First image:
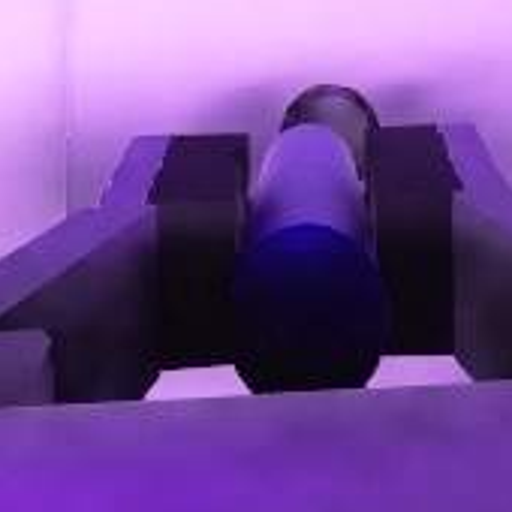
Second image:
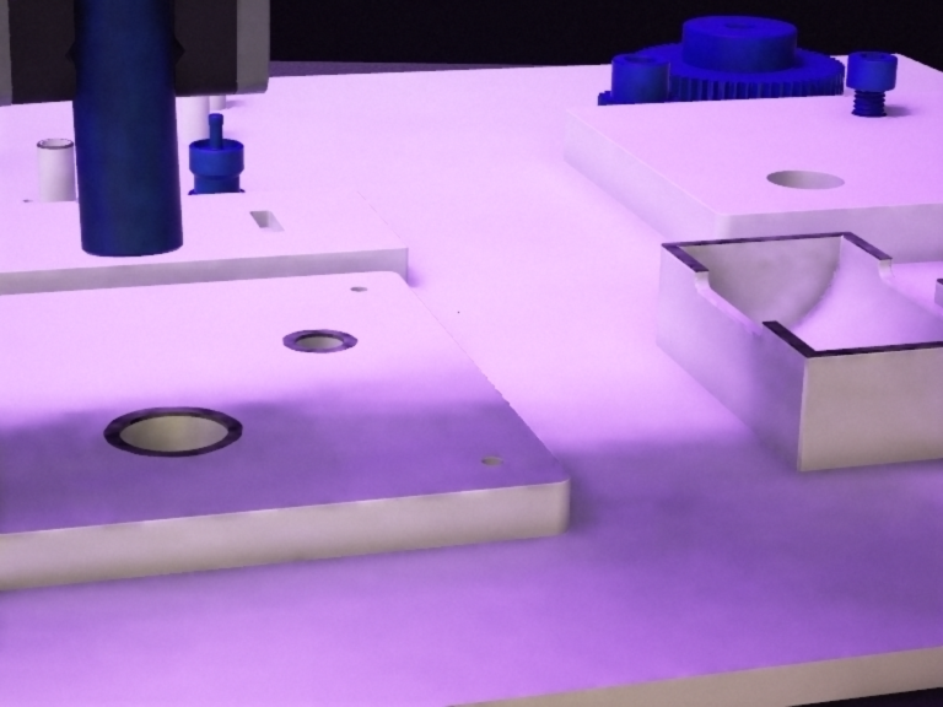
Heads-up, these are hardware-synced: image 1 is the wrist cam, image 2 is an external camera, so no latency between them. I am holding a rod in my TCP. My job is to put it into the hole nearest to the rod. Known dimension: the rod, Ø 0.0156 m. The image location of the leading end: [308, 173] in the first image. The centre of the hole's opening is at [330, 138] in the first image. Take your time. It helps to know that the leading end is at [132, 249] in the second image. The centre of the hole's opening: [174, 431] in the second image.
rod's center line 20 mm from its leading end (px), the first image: [308, 213]
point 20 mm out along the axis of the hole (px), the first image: [335, 178]
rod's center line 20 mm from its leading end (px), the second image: [125, 120]
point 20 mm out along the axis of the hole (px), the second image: [170, 311]
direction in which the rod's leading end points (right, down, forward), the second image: [0.02, 0.98, 0.21]
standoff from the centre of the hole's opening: 28.9 mm
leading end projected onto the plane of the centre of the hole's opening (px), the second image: [138, 423]
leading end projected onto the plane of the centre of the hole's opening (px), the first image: [307, 116]

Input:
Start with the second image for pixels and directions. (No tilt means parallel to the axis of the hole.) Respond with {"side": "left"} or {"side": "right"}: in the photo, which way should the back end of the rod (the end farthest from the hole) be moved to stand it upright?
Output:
{"side": "right"}

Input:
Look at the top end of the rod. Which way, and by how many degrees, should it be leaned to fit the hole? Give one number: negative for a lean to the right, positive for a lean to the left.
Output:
-2°

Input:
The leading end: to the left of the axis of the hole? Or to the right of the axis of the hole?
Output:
left

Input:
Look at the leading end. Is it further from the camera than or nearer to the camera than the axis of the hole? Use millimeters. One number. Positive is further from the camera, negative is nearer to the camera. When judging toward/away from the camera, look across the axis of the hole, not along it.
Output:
4.0

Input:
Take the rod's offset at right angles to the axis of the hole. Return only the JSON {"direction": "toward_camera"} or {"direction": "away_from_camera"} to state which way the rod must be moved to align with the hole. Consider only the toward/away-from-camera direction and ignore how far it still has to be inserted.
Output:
{"direction": "toward_camera"}

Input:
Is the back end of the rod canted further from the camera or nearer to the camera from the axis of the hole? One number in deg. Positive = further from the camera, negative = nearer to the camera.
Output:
7

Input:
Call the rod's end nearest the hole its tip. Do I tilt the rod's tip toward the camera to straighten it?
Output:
No.
